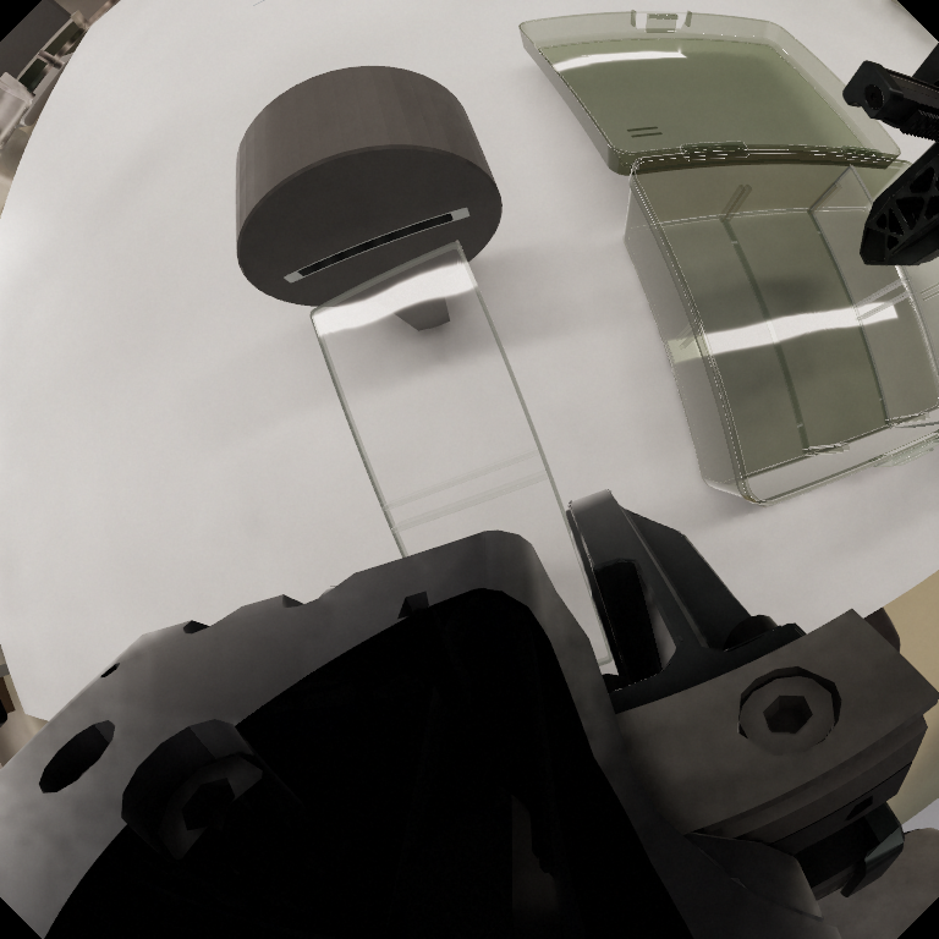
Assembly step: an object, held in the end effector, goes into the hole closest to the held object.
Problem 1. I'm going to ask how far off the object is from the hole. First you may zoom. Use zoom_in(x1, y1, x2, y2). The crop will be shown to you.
zoom_in(150, 150, 620, 620)
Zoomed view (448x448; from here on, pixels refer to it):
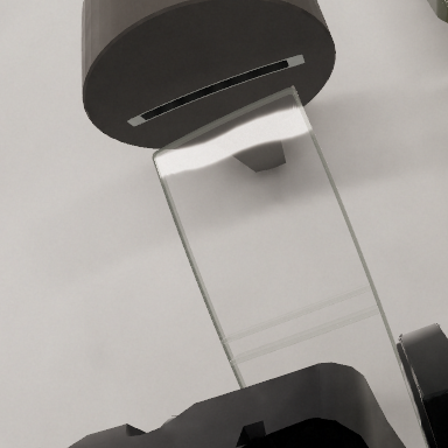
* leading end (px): x=219, y=119
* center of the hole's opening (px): x=212, y=89
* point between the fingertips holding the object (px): x=325, y=382
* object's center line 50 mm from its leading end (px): x=292, y=307
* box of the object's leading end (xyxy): [151, 85, 293, 154]
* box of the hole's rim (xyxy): [139, 59, 289, 120]
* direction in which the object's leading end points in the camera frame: [-0.36, -0.93, -0.08]
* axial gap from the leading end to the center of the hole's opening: 11.1 mm
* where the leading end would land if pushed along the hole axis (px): x=212, y=85
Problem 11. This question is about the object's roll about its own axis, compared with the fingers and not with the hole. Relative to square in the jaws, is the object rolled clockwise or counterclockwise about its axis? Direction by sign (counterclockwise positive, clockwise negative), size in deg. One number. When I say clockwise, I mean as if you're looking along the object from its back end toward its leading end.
1
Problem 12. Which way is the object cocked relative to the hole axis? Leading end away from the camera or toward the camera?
toward
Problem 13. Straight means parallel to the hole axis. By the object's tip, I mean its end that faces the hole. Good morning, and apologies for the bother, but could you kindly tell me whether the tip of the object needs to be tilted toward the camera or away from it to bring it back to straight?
Away
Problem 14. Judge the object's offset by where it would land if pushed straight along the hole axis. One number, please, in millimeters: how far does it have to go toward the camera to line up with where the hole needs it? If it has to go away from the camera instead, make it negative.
-1.8 mm
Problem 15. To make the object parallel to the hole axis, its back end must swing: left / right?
left
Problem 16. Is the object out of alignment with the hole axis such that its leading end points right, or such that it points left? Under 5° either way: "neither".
left
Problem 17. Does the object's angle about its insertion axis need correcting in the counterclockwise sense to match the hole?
No.
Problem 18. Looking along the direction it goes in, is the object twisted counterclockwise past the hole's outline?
Yes.
